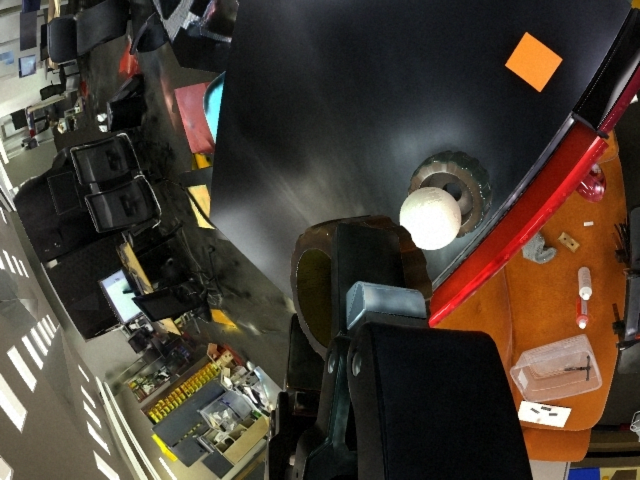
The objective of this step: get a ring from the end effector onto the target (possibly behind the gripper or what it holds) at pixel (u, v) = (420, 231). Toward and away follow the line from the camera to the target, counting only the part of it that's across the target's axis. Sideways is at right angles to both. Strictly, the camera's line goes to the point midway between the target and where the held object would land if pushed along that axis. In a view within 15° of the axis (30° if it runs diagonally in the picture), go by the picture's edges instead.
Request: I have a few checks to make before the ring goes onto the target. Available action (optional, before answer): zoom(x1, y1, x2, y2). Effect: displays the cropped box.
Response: zoom(280, 190, 520, 430)
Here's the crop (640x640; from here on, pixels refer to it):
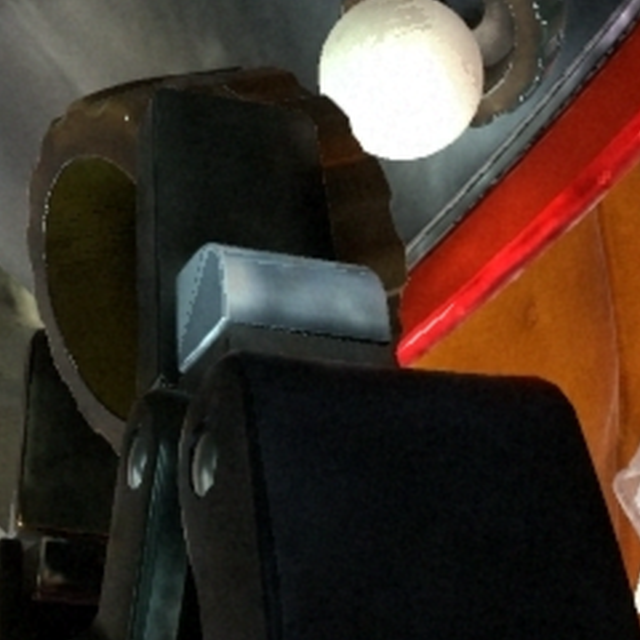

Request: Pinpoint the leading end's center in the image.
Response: (269, 249)

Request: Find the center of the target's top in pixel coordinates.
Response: (374, 110)

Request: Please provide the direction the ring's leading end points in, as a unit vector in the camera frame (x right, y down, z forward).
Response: [0.86, -0.13, 0.50]

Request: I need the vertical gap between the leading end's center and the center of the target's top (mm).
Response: 46.6 mm

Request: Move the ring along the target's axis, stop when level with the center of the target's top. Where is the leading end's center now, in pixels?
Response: (366, 128)

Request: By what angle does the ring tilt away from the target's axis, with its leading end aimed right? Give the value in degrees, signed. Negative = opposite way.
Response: 26

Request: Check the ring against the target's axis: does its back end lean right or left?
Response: Left

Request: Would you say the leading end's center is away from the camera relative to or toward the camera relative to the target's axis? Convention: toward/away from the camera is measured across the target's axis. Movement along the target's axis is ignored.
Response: Away

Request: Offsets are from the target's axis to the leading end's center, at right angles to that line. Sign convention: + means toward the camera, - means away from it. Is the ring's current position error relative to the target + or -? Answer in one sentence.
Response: The error is -.
